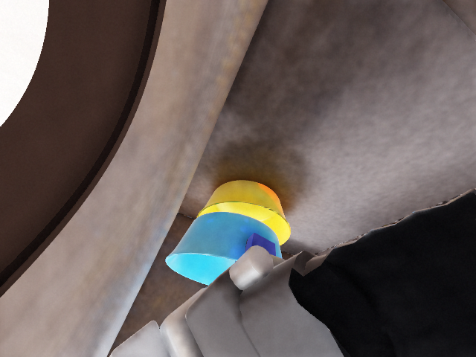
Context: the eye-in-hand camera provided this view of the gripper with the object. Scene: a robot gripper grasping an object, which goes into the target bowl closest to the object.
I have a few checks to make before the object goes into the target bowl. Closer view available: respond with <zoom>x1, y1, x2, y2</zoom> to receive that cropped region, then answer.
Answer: <zoom>140, 110, 340, 310</zoom>
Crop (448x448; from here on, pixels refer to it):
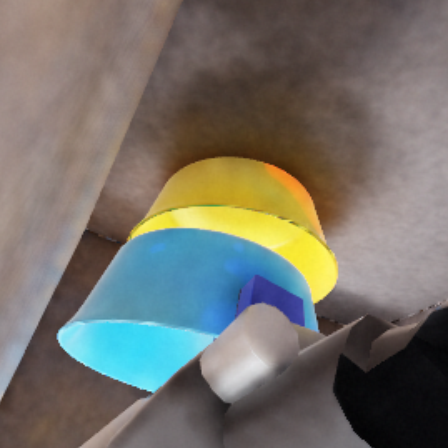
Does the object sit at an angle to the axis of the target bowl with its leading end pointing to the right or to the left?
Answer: Right
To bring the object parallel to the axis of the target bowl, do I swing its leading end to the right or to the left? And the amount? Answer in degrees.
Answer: 3° left
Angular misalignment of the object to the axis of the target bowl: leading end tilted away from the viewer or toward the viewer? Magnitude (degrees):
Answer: 3° toward
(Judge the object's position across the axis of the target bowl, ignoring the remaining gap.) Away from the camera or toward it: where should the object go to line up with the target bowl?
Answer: Away from it
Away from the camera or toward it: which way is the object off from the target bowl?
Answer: toward
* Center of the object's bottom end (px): [212, 276]
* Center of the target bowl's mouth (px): [228, 269]
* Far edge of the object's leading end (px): [209, 310]
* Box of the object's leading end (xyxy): [124, 225, 306, 314]
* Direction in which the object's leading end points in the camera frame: [0.18, -0.71, 0.68]
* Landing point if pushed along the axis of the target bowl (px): [216, 252]
